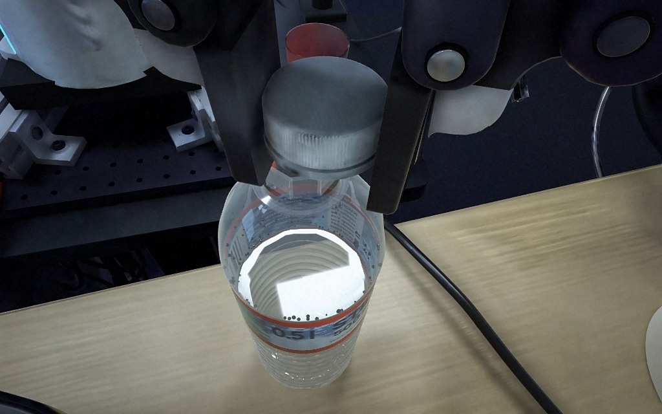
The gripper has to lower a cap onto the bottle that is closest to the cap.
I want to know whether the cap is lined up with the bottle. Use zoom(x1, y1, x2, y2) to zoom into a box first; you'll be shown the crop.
zoom(190, 10, 470, 290)
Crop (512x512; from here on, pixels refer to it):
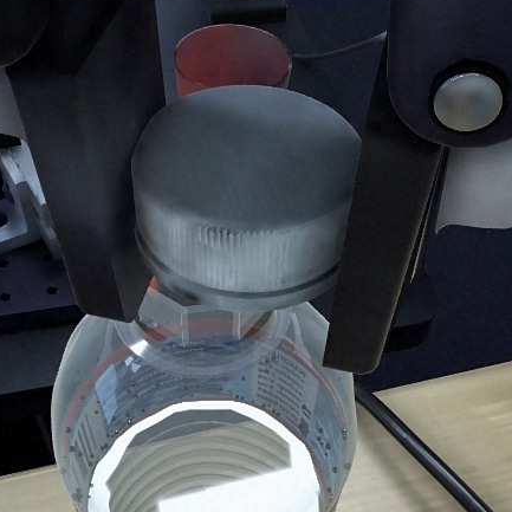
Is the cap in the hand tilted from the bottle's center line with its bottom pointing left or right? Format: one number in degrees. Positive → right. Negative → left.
1
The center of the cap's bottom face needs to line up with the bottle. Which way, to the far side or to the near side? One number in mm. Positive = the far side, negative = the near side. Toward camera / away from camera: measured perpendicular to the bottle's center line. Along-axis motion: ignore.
12.4
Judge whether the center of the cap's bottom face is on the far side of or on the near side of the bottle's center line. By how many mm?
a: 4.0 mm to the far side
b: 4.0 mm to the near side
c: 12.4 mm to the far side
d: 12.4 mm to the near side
d
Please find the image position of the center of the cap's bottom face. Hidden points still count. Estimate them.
[248, 228]
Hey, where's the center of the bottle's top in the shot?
[201, 258]
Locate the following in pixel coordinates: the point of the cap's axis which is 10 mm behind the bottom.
[249, 164]
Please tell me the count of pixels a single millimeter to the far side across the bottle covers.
4.6
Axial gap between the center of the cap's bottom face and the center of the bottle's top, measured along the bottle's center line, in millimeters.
18.7 mm
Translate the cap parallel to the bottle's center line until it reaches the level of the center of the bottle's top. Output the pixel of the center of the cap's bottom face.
[243, 319]
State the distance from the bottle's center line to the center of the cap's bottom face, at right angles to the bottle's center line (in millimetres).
14.0 mm
